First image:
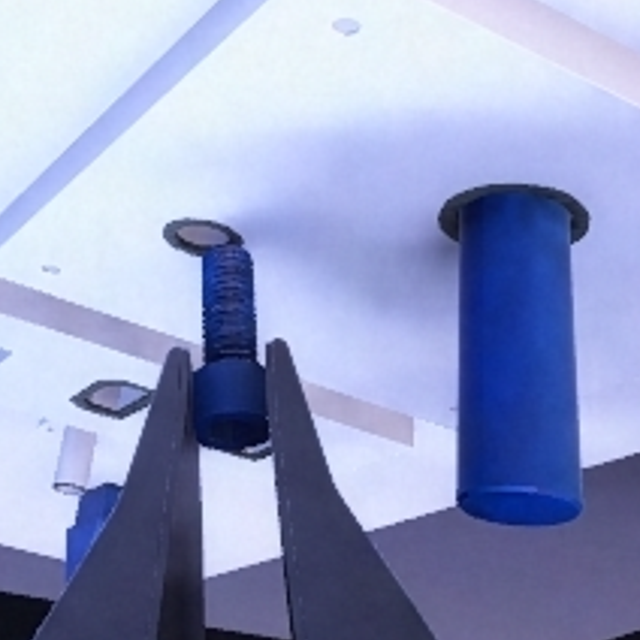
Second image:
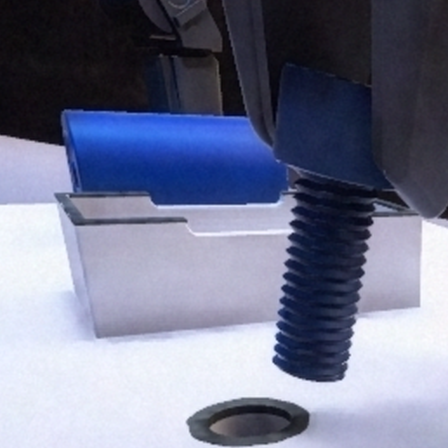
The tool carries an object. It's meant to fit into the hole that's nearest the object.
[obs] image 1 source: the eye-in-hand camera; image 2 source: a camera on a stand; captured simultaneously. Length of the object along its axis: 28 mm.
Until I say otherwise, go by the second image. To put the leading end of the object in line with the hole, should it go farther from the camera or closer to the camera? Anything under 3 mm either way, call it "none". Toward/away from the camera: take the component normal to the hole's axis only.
none
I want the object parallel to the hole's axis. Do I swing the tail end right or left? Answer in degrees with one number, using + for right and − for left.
-10.9
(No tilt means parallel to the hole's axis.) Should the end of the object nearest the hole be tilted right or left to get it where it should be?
right
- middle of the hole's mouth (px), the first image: [202, 238]
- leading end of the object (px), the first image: [227, 259]
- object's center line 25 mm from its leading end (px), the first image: [232, 411]
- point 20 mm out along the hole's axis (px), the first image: [184, 357]
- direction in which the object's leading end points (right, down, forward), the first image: [-0.05, -0.73, 0.68]
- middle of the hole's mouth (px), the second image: [249, 420]
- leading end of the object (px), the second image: [309, 369]
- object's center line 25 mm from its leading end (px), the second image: [347, 118]
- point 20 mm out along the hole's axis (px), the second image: [230, 228]
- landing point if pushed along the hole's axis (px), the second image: [312, 416]
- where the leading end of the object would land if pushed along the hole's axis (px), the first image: [231, 227]
